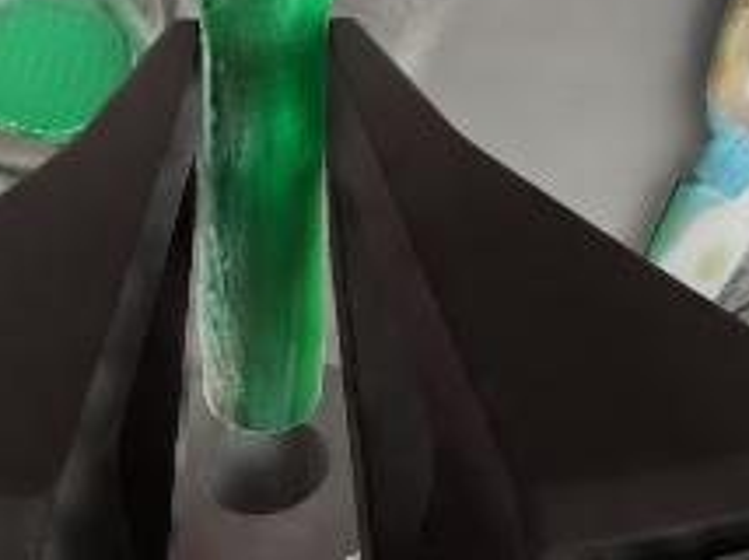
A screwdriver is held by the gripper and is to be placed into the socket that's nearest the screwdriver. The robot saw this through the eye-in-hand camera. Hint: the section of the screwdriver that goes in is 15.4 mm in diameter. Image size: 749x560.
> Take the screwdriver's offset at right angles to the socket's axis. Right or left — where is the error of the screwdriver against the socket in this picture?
Right
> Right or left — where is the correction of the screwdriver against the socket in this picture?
Left
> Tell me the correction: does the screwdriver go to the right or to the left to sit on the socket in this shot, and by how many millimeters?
To the left, 2.3 millimeters
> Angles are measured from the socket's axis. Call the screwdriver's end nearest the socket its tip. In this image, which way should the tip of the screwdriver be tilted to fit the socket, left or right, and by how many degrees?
Right, 12.6 degrees
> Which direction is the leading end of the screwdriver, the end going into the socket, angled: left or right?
left
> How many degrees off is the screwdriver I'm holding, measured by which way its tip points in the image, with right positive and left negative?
-12.6°
